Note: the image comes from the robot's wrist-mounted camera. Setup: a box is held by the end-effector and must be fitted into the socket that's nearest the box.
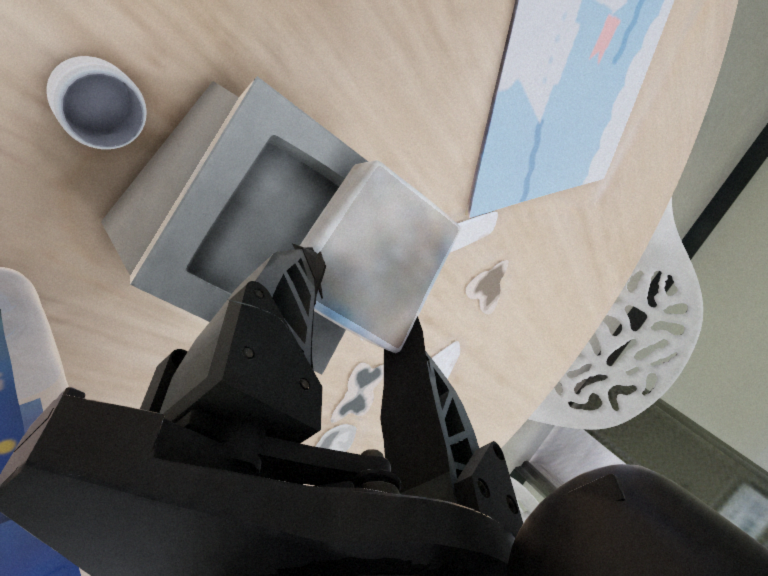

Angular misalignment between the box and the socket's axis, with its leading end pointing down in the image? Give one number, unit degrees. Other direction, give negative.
+2
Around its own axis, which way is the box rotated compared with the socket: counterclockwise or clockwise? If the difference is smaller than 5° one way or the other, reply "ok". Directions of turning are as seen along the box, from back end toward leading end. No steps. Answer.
ok
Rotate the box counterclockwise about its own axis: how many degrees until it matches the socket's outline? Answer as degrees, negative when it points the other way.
+4
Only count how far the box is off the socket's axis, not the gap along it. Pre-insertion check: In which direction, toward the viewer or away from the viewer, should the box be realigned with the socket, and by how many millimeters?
Toward the viewer, 30.5 mm
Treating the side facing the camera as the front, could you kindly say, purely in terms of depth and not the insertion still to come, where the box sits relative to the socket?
Behind it
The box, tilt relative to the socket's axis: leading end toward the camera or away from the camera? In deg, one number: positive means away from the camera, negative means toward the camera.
-5
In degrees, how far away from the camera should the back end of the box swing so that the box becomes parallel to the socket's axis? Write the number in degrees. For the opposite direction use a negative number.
-5
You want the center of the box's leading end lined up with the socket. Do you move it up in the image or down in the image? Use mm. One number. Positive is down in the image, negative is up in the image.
-6.0
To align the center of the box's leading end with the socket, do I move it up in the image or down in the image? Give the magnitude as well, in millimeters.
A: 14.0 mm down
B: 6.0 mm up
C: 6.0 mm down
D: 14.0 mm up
B
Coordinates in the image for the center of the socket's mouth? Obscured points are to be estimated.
(287, 232)
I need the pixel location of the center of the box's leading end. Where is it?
(360, 253)
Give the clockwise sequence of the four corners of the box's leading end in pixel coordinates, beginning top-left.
(352, 157), (431, 228), (367, 345), (273, 285)
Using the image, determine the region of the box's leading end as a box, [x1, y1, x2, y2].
[273, 157, 431, 345]
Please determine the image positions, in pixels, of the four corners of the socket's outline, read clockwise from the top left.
(270, 125), (375, 200), (303, 332), (183, 271)
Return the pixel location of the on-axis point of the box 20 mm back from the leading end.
(385, 255)
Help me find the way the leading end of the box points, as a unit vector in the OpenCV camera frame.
[-0.54, -0.09, 0.83]
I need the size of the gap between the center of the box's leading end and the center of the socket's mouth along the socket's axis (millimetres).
5.3 mm
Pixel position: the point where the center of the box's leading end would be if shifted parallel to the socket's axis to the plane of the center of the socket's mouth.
(354, 253)
